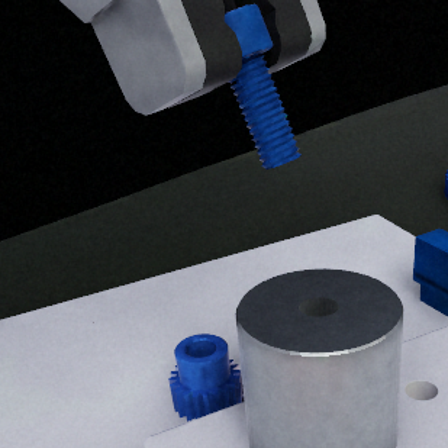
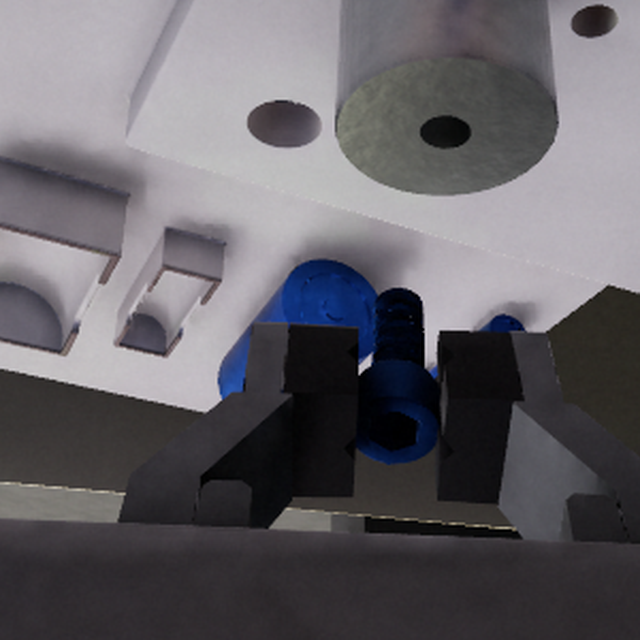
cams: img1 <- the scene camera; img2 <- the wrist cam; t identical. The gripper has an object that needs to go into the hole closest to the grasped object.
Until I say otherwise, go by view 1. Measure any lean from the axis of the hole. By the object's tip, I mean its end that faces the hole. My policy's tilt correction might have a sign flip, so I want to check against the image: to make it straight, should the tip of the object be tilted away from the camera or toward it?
The tip should be tilted away from the camera.
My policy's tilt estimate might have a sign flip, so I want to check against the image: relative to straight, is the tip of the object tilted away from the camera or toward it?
The tip is tilted toward the camera.
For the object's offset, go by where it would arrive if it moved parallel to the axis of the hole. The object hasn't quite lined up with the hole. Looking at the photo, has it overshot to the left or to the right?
It has overshot to the left.
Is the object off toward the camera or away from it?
toward
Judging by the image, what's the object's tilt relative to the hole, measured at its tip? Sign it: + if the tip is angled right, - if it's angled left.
19°
